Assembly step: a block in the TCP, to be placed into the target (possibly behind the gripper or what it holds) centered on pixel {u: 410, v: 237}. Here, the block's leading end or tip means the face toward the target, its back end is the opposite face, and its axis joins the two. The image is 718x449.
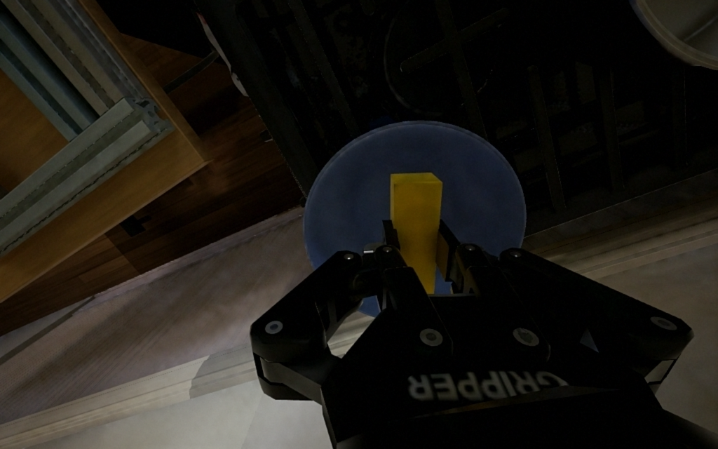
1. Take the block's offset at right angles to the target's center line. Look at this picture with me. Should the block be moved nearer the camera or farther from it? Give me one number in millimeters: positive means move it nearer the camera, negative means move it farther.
-15.0 mm
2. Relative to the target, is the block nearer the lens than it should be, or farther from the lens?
Nearer
